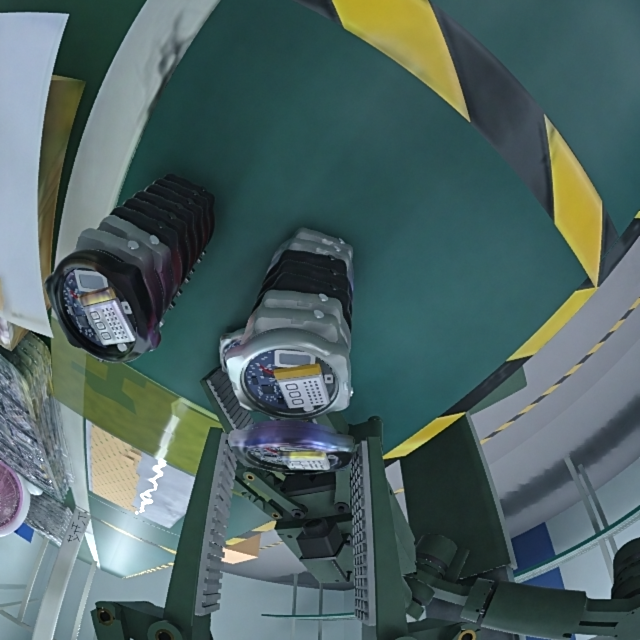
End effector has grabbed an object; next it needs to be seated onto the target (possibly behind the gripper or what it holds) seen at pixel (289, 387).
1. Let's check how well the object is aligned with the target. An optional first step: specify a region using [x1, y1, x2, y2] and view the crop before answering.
[200, 300, 430, 530]
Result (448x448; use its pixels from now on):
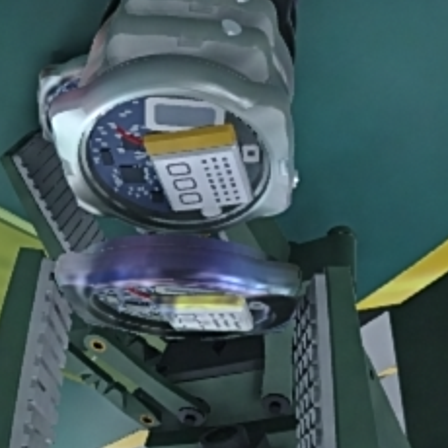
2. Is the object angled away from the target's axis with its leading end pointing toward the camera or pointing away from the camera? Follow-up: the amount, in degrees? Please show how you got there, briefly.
Leading end at [182, 272]
10 mm back along its center line: [179, 318]
If it were straight, that would be at [178, 313]
The difference has a component of 6.3 px away from the camera
At about 2.48 px/mm, that's 6.3 / 2.48 = 2.5 mm
Its rear end leans asin(2.5 / 10) = 14° that way, so its leading end points toward the camera
So: Toward, 14°
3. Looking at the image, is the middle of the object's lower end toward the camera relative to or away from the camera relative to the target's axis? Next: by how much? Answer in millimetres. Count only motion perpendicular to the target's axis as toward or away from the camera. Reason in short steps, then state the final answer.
Leading end at [182, 272], target at [173, 171]
Gap along the axis ≈ 10.2 mm
Pushed straight on, it lands at [186, 234]
Its miss has a component of 60.8 px away from the camera
Scale that way ≈ 3.15 px/mm
Offset = 60.8 / 3.15 = 19.3 mm
So: Away, 19.3 mm
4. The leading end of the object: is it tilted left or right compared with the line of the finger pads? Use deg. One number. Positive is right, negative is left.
0
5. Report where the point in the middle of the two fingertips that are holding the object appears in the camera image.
[183, 288]
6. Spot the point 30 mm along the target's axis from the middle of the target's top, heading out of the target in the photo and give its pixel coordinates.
[156, 302]
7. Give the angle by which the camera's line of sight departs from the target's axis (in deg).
46°
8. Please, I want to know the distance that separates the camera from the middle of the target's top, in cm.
11.9 cm
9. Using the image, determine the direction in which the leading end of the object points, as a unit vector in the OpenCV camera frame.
[0.02, -0.75, 0.67]
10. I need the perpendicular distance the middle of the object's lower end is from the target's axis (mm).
19.7 mm
